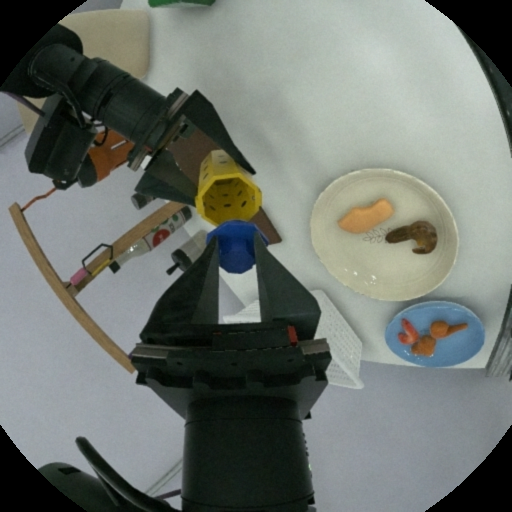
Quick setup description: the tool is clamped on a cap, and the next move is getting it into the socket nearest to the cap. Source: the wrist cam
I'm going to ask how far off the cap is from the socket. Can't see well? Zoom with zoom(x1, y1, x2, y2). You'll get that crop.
zoom(150, 130, 310, 290)
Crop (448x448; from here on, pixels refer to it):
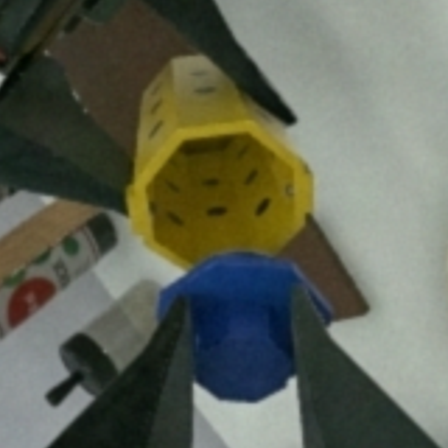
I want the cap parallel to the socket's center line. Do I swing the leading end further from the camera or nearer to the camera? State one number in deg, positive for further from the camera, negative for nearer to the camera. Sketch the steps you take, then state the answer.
Leading end at [241, 298]
20 mm back along its center line: [242, 347]
If it were straight, that would be at [251, 341]
The difference has a component of 4.3 px further from the camera
At about 2.95 px/mm, that's 4.3 / 2.95 = 1.5 mm
Its back end leans asin(1.5 / 20) = 4° that way, so its leading end points nearer to the camera
So: 4
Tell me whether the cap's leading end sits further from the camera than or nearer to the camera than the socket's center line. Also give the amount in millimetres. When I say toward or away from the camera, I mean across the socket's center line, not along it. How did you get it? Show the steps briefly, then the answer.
Leading end at [241, 298], socket at [222, 203]
Gap along the axis ≈ 7.1 mm
Pushed straight in, it lands at [238, 285]
Its miss has a component of 83.1 px further from the camera
Scale that way ≈ 3.04 px/mm
Offset = 83.1 / 3.04 = 27.3 mm
So: Further, 27.3 mm
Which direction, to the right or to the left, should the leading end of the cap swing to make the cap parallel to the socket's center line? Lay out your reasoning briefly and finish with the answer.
Leading end at [241, 298]
20 mm back along its center line: [242, 347]
If it were straight, that would be at [251, 341]
The difference has a component of 10.4 px to the left
At about 3.81 px/mm, that's 10.4 / 3.81 = 2.7 mm
Its back end leans asin(2.7 / 20) = 8° that way, so its leading end points to the right
So: Left
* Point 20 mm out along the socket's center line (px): [230, 238]
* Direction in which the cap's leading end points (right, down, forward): [-0.08, -0.71, 0.70]
